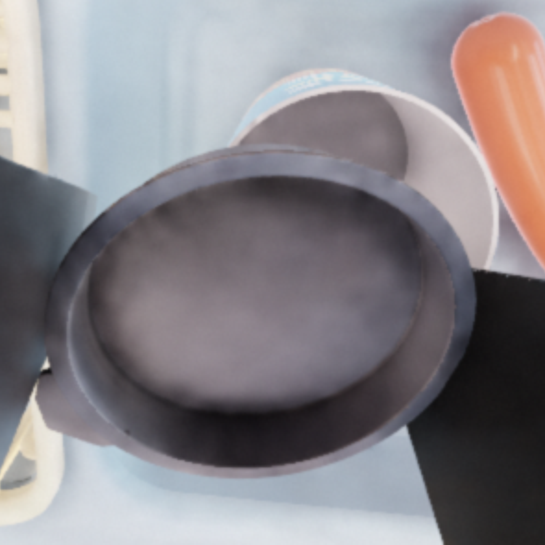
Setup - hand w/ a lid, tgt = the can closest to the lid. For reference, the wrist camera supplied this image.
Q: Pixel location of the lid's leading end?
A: (259, 298)
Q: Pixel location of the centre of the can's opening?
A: (347, 234)
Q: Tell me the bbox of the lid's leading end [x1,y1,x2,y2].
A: [85, 144, 424, 412]
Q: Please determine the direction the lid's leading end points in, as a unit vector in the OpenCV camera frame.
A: [-0.08, -0.49, 0.87]
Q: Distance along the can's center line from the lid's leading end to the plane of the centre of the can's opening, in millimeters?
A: 21 mm
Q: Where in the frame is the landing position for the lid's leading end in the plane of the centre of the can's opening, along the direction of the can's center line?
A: (264, 253)
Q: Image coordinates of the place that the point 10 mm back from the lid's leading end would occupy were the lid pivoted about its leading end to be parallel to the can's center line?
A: (256, 328)
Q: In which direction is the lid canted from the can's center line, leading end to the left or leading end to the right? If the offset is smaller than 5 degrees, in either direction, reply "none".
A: Left
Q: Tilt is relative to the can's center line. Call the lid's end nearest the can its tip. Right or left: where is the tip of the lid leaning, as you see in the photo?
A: left
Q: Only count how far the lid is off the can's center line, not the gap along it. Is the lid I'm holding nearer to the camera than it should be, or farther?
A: It's farther than it should be.
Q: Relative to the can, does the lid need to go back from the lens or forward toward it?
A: Forward toward the lens, 2 mm.
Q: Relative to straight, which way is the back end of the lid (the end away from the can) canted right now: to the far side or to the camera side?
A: Far side
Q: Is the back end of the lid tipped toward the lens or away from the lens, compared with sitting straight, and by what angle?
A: Away from the lens, 14°
